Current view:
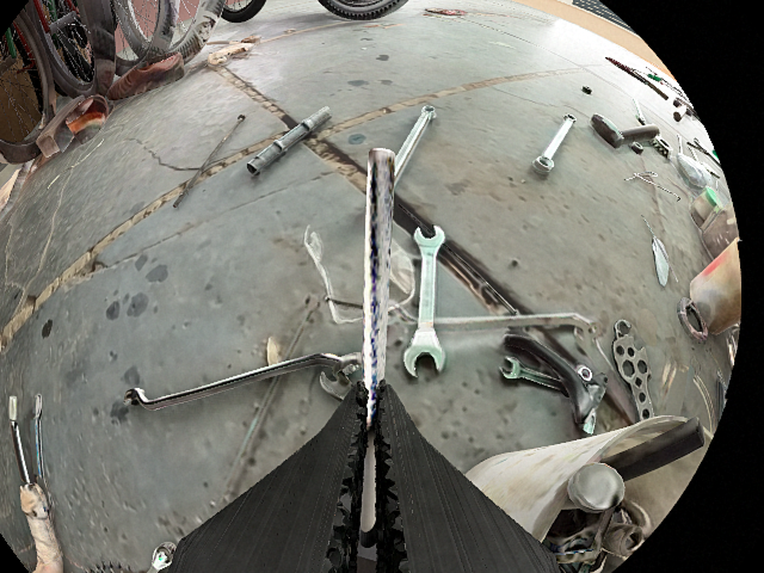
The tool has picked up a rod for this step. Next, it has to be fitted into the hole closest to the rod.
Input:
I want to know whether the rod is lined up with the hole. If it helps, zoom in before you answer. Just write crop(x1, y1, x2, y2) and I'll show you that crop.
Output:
crop(290, 433, 430, 573)
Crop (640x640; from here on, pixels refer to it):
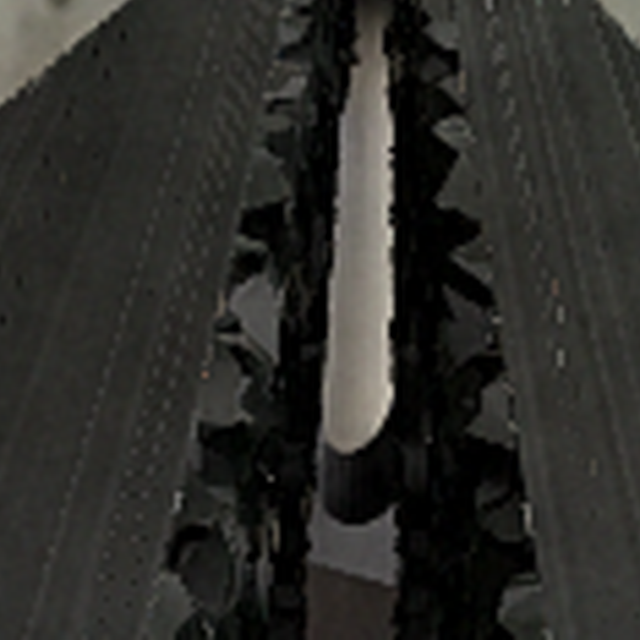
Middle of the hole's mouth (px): (365, 465)
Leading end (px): (358, 406)
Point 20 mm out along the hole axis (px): (366, 386)
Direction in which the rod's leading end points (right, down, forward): [-0.04, 0.96, 0.29]
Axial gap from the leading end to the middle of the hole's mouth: 21 mm
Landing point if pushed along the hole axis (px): (357, 488)
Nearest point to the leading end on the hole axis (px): (366, 381)
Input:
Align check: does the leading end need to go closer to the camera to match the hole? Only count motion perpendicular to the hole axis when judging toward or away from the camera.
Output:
No
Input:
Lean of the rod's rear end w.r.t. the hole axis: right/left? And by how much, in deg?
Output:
0.7° right
